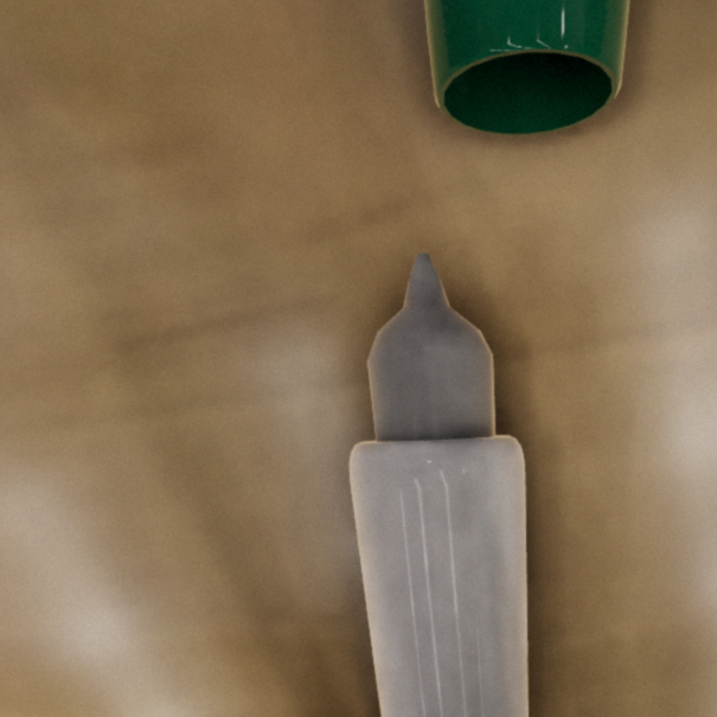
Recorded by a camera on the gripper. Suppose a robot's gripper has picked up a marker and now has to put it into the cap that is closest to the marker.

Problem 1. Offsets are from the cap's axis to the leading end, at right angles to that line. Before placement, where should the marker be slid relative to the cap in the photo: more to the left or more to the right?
It should be slid more to the right.
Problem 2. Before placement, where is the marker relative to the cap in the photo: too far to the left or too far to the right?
It's too far to the left.
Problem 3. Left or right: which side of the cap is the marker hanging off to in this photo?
left
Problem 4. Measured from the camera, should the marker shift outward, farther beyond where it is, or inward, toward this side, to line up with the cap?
Outward
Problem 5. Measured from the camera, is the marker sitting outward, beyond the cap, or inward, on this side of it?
Inward
